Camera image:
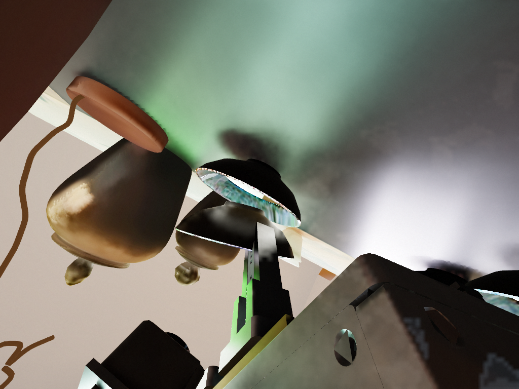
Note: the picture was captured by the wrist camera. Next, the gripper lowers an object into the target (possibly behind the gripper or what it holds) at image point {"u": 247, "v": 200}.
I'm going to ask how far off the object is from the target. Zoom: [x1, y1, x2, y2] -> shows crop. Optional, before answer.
[170, 110, 360, 300]
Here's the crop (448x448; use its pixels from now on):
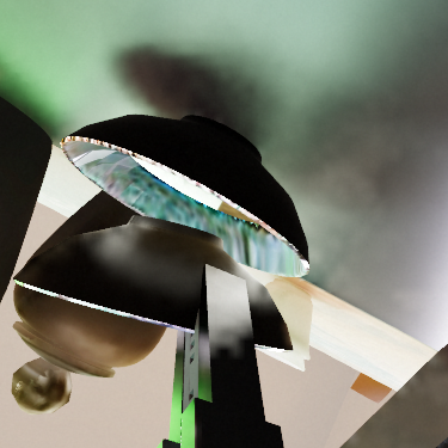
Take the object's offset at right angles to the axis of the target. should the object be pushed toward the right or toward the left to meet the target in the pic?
toward the left
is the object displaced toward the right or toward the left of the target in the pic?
toward the right
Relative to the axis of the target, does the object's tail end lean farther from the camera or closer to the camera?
Farther
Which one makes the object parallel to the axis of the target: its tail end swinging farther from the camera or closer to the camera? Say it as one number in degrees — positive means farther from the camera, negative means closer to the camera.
-2.7
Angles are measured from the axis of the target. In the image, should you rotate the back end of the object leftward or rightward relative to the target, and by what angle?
Leftward, 13.1°
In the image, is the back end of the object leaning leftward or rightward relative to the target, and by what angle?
Rightward, 13.1°
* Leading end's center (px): [177, 228]
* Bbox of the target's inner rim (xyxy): [66, 142, 302, 274]
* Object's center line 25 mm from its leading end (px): [156, 308]
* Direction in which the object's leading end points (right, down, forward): [0.25, -0.95, 0.17]
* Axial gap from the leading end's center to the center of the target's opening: 5 mm
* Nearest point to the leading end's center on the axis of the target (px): [175, 227]
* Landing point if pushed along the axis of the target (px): [184, 215]
